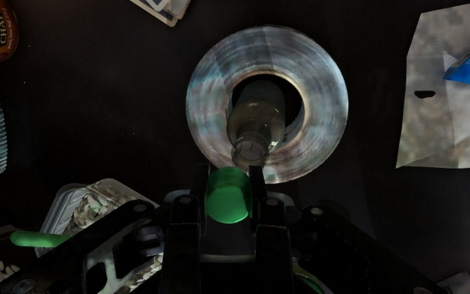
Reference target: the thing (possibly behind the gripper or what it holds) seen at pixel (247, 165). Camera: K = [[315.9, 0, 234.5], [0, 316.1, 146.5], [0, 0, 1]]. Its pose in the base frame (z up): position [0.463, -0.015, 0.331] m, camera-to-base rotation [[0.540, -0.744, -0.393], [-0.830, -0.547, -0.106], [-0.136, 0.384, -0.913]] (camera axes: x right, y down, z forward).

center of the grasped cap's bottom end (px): (228, 185)
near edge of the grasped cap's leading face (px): (233, 166)
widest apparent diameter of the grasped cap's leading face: 44 px
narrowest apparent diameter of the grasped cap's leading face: 38 px
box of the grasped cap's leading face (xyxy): [206, 166, 251, 204]
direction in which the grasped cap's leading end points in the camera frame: [-0.01, -0.42, 0.91]
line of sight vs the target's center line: 27°
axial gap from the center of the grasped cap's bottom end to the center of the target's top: 21.6 mm
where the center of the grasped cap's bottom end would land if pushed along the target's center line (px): (234, 168)
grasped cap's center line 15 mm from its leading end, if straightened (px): (224, 200)
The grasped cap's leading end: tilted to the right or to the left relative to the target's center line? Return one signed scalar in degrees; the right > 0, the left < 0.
-9
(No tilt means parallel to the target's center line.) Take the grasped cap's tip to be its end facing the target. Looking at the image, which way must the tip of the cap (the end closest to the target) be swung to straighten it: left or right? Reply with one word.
right
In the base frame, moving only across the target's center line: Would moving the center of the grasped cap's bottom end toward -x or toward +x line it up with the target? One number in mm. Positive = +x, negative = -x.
7.0
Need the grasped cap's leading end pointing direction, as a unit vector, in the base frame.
[-0.05, 0.14, -0.99]
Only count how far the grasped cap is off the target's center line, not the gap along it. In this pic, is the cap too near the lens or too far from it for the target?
Too far
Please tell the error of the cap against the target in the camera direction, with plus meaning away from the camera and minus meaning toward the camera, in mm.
+4.7 mm
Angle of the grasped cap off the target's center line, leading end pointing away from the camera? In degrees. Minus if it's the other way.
0
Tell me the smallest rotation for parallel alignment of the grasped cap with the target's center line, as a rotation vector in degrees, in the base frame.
[-8, -3, 0]
